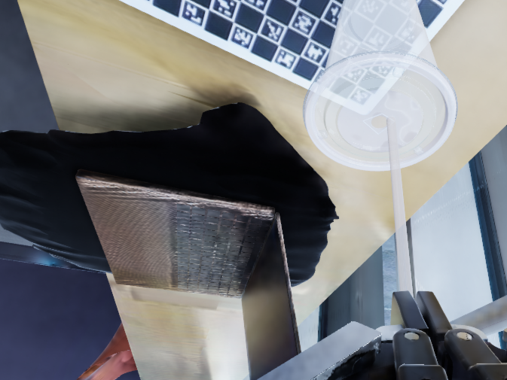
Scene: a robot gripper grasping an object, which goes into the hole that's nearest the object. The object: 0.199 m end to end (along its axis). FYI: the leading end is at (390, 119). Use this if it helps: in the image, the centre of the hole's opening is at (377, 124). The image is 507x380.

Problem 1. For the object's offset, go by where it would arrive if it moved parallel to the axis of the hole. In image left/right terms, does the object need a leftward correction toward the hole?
Yes
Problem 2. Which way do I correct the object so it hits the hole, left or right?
left
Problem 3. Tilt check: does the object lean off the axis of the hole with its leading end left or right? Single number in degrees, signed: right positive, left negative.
-1
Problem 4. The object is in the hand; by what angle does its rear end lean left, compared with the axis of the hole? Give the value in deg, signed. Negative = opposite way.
-1
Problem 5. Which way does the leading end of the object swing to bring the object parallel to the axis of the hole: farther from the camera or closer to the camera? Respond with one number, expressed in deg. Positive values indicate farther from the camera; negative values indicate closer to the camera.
-5
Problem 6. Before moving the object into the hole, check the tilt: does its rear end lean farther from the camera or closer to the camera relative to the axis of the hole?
closer
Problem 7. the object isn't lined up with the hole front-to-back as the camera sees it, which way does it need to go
back, away from the camera
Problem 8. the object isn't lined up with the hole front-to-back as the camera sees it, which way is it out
forward, toward the camera
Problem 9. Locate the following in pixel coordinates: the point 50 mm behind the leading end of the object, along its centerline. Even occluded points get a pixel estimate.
(396, 176)
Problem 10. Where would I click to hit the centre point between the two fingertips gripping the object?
(410, 312)
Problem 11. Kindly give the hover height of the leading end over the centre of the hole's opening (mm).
4 mm
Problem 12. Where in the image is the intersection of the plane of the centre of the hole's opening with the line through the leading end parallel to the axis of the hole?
(390, 115)
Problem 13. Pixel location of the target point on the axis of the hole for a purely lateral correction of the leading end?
(377, 128)
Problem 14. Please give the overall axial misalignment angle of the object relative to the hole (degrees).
5°
